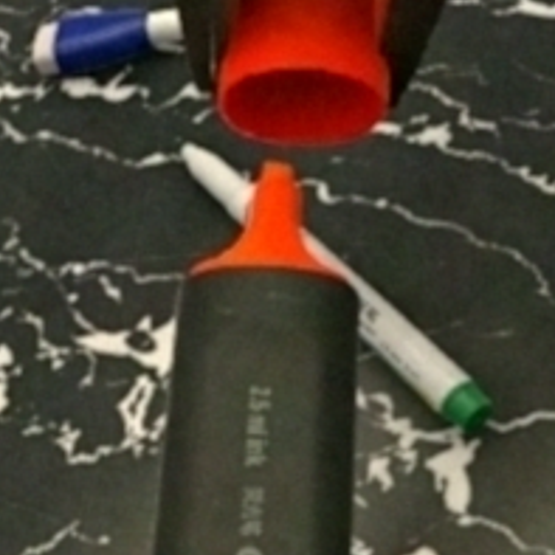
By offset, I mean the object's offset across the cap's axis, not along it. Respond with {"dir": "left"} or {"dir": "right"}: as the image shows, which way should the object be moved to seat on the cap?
{"dir": "right"}
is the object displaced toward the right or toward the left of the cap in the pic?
toward the left
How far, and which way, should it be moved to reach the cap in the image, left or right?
3 mm right
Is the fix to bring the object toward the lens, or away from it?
Toward the lens, 10 mm.
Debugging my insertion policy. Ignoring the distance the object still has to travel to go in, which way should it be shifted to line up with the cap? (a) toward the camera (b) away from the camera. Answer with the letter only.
a
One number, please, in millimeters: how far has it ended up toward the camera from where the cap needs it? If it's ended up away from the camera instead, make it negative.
-10 mm
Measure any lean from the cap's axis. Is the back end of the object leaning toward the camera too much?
No
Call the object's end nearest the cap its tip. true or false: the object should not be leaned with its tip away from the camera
false
